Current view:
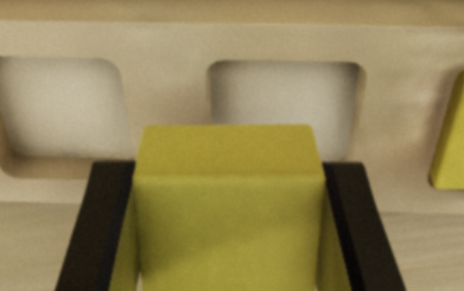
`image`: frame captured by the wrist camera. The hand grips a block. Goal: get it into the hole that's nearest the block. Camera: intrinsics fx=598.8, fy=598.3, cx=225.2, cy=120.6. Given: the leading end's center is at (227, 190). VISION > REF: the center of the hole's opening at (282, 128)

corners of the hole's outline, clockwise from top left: (203, 59), (369, 62), (349, 187), (210, 184)
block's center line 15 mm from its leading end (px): (228, 242)
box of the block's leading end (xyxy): [142, 121, 312, 251]
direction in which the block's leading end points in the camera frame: [-0.01, -0.49, 0.87]
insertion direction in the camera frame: [0.05, -0.64, 0.77]
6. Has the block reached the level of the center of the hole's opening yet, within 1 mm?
no
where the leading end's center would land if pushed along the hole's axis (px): (233, 118)
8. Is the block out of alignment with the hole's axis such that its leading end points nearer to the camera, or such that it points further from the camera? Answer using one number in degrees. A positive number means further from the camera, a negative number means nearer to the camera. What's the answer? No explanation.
+10
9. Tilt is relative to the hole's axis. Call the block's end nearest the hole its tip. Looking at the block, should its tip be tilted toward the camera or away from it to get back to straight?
toward
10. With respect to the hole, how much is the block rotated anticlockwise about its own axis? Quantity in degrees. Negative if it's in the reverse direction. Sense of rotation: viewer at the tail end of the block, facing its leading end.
-1
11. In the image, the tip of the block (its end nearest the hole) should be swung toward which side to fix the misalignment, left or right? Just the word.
right
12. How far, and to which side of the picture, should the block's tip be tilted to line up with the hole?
4° to the right
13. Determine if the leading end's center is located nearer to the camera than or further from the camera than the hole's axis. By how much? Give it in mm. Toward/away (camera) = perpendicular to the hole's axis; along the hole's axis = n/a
nearer, 2.8 mm
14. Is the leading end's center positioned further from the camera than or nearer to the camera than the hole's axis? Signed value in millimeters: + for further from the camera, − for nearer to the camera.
-2.8
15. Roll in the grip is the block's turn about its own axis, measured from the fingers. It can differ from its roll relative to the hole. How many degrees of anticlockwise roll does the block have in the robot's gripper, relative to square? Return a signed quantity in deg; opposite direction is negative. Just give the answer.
+1
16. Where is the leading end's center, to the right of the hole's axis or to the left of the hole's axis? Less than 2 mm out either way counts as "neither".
left
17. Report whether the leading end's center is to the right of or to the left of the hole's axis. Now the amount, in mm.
left, 11.0 mm
